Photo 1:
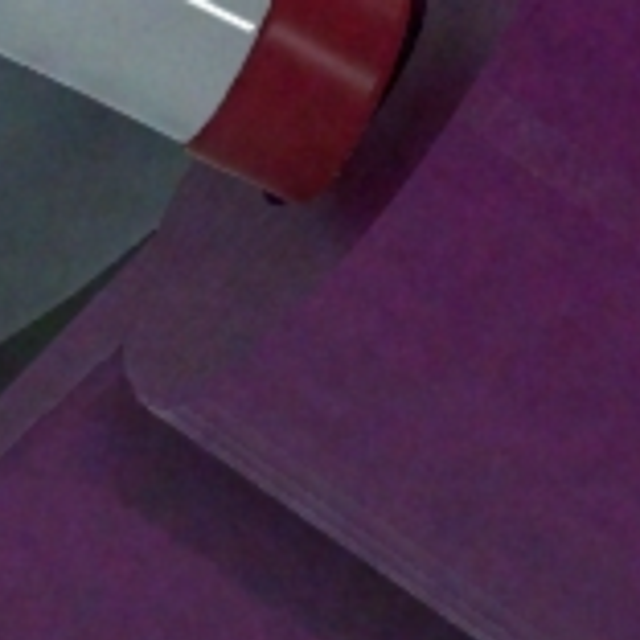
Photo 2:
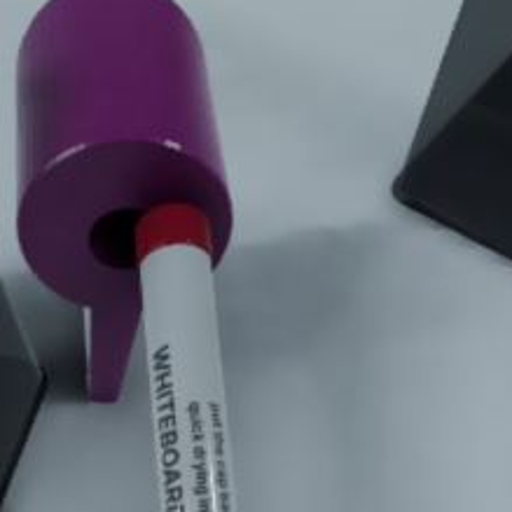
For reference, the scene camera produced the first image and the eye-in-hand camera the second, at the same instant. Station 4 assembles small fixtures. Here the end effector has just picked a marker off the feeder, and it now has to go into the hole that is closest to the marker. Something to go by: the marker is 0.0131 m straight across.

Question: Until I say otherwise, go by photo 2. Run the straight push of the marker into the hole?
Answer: No. Tilt the marker's rear end 11° nearer to the camera, pivoting on its leading end. Move the marker 8.3 mm to the left and 3.5 mm further from the camera. Then guide it straight in.
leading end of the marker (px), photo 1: [357, 97]
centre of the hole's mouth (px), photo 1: [344, 96]
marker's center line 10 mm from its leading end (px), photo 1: [189, 15]
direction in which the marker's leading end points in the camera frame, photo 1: [0.88, 0.41, 0.24]
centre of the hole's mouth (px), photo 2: [126, 240]
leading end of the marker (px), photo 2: [171, 227]
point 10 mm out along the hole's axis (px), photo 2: [130, 284]
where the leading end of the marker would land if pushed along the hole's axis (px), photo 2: [170, 219]
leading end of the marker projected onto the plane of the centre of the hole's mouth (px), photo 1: [385, 117]
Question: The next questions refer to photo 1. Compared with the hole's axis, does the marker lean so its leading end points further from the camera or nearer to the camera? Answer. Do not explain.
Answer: nearer
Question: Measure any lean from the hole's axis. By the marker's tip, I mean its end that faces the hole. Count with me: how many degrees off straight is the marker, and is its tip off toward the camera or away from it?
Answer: 5 degrees, toward the camera.
